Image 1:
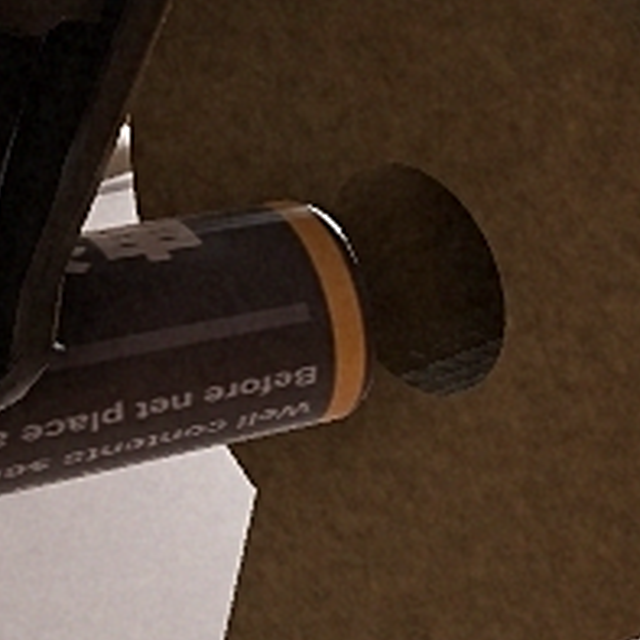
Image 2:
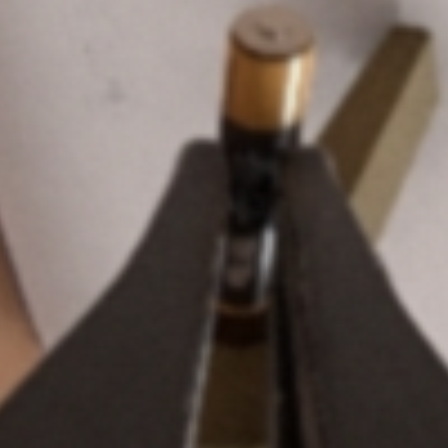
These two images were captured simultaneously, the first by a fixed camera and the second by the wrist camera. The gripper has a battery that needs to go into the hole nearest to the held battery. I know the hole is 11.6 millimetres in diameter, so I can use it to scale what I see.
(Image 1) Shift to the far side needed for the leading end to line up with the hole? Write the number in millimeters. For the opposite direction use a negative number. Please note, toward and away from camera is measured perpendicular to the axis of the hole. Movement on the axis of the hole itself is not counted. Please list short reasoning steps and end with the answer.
Image 1: leading end at (329,306), hole at (415,280)
Image 2: leading end at (239,288), hole at (246,312)
Let g be the gap along the axis, d the offset away from image 1's camera, and s the offset downward in image 1
s ≈ -0.1 mm
In image 1 it looks 3.8 mm out along the axis: 0.79 g + 0.62 d = 3.8
In image 2 it looks -0.2 mm across the axis (right is positive): 0.98 d - 0.21 s = -0.2
Solving: g = 5.0 mm, d = -0.2 mm
=> +0.2
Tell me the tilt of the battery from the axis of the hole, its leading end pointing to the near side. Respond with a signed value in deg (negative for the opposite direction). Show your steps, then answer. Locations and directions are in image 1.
If it were straight, the battery would be seen about 54° from end-on
It's seen about 67° from end-on
Its back end leans 67 - 54 = 13° to the far side, so its leading end points to the near side
=> +13
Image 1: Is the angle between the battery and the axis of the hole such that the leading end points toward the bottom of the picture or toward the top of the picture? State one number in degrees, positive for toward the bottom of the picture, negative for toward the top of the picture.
+7
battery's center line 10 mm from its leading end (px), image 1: (97,351)
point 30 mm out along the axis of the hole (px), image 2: (207,146)
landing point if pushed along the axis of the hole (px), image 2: (245,313)
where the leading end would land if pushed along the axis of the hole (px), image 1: (416,278)
